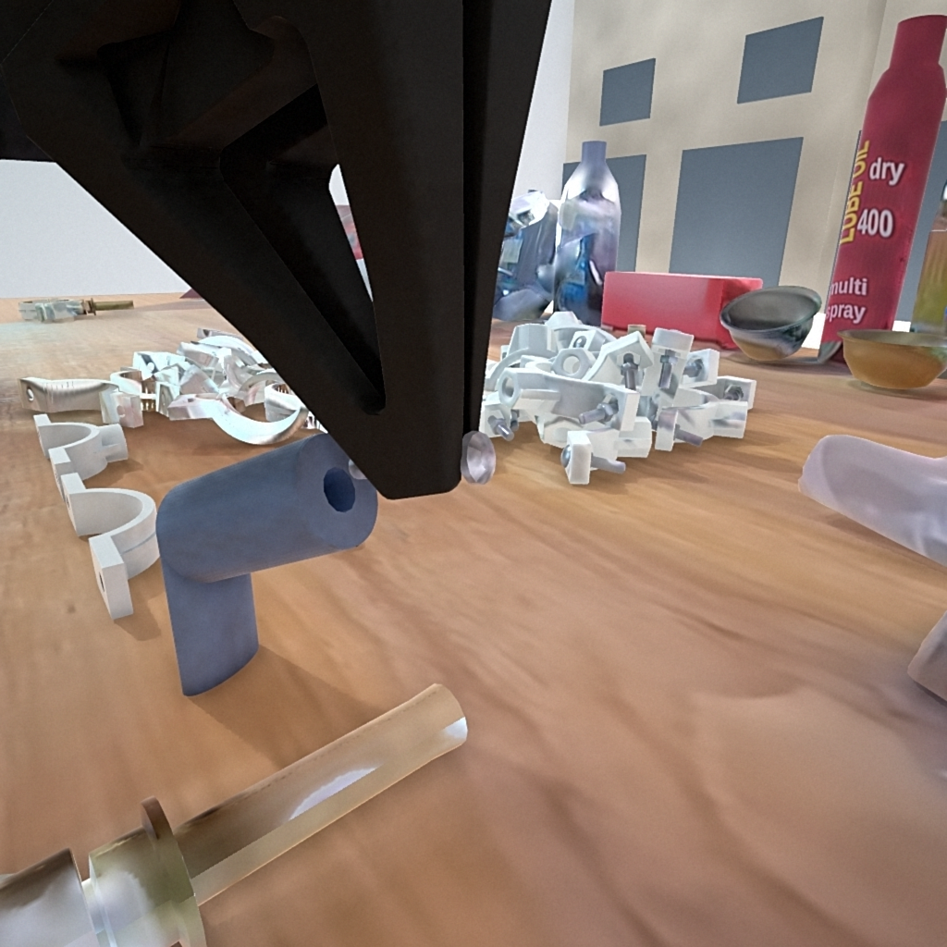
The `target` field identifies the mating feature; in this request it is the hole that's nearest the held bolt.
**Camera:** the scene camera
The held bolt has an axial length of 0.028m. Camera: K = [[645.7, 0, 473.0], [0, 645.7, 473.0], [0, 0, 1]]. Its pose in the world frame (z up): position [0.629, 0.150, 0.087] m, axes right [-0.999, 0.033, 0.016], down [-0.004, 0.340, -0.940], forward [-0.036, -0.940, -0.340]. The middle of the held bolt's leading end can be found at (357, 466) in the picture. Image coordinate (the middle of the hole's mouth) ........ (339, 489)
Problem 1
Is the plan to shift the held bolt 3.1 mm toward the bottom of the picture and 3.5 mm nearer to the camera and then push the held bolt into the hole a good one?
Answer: No. That move goes the wrong way. Swing the held bolt's back end 10° toward the top of the picture and 6° further from the camera, pivoting on its leading end. Shift the held bolt 3.1 mm toward the bottom of the picture and 3.5 mm further from the camera. Then guide it straight in.
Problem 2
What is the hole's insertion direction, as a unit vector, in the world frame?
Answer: [0.83, -0.40, -0.40]
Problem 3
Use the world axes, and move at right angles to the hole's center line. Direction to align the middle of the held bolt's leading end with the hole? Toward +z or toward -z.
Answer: -z
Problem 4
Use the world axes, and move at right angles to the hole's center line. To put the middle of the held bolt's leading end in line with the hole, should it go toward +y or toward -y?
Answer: -y
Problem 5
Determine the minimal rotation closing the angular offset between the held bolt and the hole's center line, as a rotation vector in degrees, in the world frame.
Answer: [7, 7, 7]
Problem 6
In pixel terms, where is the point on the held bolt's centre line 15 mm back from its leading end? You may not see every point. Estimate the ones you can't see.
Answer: (423, 462)
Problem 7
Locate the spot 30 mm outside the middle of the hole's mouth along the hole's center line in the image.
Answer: (472, 449)
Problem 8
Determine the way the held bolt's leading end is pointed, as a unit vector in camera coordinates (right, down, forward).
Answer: [-0.83, 0.04, 0.55]
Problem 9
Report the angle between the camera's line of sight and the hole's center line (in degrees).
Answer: 50
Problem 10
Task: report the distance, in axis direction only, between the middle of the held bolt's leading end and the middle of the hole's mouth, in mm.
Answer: 8.5
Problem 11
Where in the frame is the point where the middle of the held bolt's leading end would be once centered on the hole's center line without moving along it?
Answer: (374, 479)
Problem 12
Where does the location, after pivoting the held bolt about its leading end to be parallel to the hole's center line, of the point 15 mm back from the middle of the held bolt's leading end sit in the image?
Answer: (425, 445)
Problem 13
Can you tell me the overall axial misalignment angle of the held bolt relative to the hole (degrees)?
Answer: 12
